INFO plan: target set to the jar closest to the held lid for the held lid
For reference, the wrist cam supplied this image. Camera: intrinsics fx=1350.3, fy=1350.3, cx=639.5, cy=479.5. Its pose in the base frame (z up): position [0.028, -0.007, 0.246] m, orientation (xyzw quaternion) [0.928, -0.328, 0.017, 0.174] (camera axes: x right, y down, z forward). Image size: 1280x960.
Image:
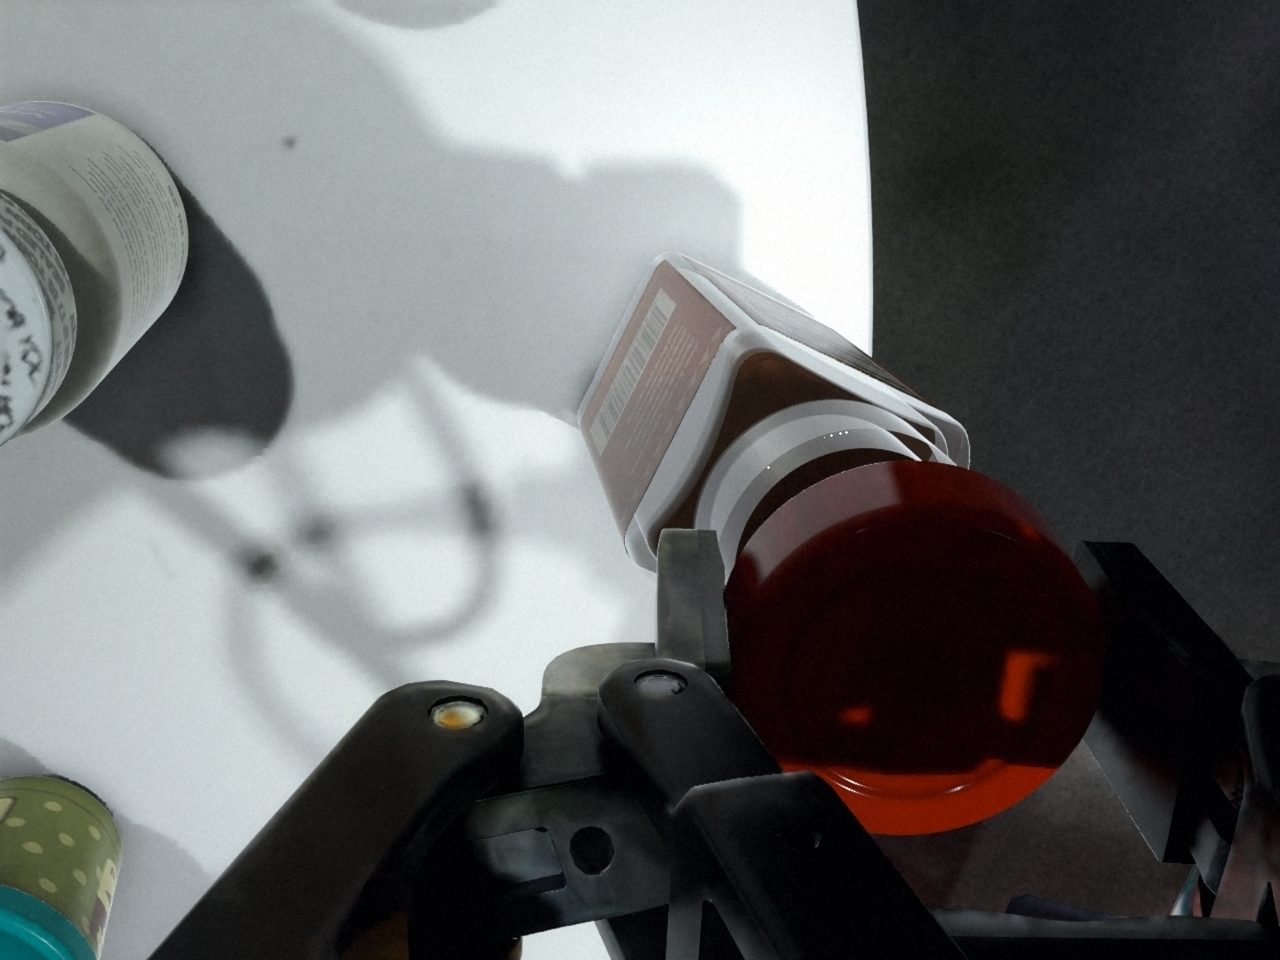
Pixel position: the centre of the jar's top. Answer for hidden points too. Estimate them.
(853, 565)
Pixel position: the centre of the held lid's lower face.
(895, 625)
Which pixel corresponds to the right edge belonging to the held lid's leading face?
(1074, 626)
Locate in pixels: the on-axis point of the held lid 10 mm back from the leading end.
(911, 665)
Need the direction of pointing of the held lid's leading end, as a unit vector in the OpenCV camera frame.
[-0.01, -0.38, 0.93]
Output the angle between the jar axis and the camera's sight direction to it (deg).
28°
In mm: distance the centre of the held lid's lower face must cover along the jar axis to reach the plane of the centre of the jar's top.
16 mm
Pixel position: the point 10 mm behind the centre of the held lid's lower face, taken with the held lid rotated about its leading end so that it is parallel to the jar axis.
(923, 660)
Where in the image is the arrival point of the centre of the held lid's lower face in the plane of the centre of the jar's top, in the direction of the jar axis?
(858, 577)
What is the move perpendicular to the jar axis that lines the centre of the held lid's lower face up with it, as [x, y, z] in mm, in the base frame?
[0.5, 1.8, 0.0]
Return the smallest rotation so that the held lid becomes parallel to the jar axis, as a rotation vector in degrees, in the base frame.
[2, 9, 0]
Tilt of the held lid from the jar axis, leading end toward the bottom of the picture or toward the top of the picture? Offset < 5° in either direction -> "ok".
ok
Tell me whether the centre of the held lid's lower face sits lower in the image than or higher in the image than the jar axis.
Lower
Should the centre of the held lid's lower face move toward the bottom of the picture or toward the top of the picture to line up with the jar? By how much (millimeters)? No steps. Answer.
Up, 2 mm
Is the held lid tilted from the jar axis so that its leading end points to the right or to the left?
Right
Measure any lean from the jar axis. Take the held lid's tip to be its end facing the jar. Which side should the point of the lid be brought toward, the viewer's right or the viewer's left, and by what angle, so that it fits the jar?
The viewer's left, 8°
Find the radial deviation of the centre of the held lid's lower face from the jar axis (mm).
2 mm
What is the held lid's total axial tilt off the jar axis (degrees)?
9°
